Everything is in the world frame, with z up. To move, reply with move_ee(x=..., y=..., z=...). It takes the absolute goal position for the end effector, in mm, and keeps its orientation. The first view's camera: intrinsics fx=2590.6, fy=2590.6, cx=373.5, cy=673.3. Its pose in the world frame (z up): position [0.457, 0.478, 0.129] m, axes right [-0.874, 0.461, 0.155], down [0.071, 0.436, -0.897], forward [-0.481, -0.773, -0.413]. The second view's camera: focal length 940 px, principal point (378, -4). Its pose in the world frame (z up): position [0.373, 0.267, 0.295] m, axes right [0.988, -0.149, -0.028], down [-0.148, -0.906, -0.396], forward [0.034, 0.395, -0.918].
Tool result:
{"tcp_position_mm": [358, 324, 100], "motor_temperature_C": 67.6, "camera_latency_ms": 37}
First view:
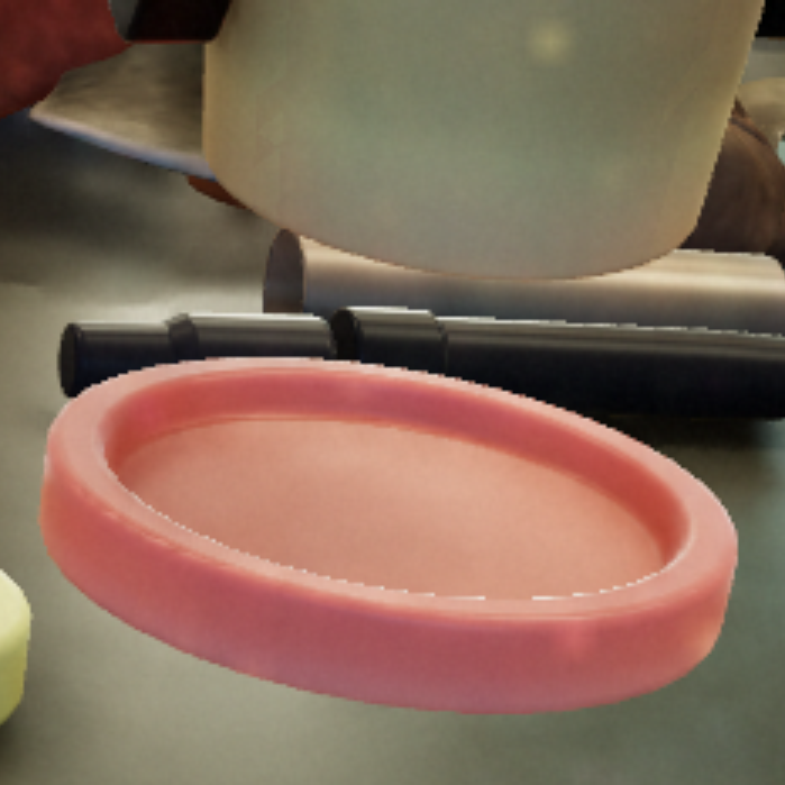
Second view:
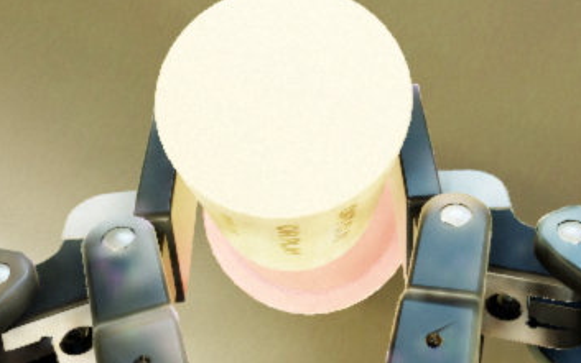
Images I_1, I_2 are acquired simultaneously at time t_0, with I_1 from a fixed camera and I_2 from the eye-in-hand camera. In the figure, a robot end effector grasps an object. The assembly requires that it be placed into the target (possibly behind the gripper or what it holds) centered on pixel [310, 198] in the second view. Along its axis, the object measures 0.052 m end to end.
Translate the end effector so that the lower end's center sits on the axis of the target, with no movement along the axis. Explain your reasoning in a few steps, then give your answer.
Now at [358, 324, 100]
Move by [2, 2, 0]
x: 358 + 2 = 360
y: 324 + 2 = 326
z: 100 + 0 = 100
So: move_ee(x=360, y=326, z=100)
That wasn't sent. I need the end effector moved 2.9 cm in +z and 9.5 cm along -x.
move_ee(x=263, y=324, z=129)
